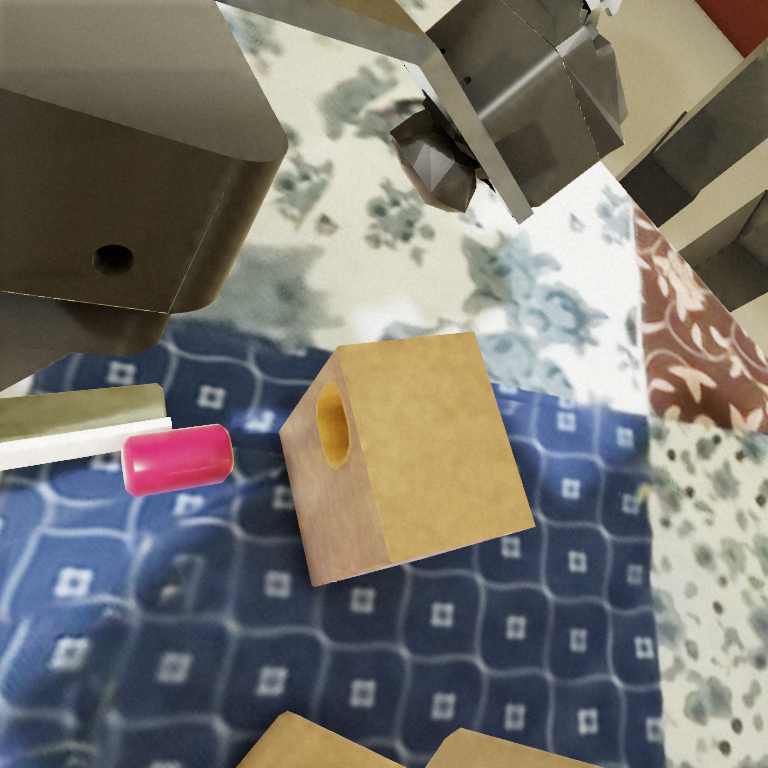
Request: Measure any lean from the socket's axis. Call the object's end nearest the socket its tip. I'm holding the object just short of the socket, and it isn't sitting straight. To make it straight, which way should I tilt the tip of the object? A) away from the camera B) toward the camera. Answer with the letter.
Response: B

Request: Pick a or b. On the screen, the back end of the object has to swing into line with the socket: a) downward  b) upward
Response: a

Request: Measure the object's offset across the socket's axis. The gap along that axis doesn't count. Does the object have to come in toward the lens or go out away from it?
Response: out

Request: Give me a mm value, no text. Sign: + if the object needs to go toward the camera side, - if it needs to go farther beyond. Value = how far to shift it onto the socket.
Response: -1.8

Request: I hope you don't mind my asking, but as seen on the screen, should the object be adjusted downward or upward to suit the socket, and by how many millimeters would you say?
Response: Upward, 2.1 mm

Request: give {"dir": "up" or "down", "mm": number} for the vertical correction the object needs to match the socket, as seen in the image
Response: {"dir": "up", "mm": 2.1}
